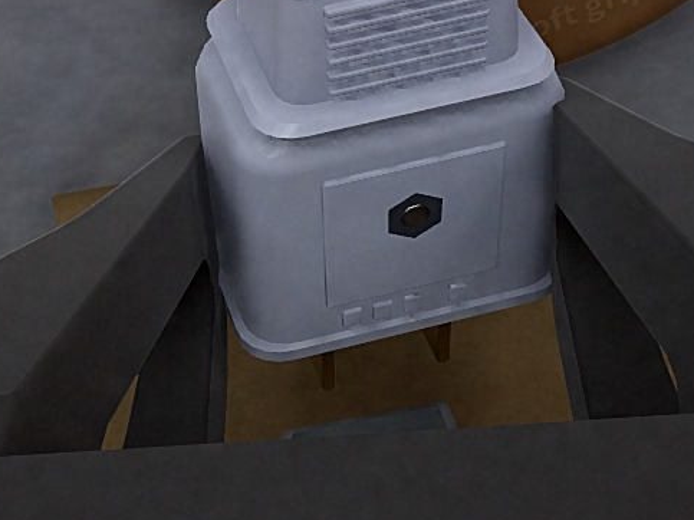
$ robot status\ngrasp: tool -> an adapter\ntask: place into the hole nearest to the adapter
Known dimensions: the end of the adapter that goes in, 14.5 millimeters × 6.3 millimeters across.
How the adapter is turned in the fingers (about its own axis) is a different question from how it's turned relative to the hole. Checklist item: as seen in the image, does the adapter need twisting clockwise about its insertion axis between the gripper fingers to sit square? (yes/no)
Yes
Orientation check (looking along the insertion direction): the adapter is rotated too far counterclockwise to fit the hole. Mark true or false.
True
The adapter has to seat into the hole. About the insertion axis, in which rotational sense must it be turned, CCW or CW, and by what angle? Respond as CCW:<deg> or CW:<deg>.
CW:4
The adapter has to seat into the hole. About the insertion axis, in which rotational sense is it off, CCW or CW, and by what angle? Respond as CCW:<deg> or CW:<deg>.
CCW:4
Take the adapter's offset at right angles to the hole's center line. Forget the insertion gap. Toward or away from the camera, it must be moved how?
Toward the camera
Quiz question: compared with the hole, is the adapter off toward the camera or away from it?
Away from it
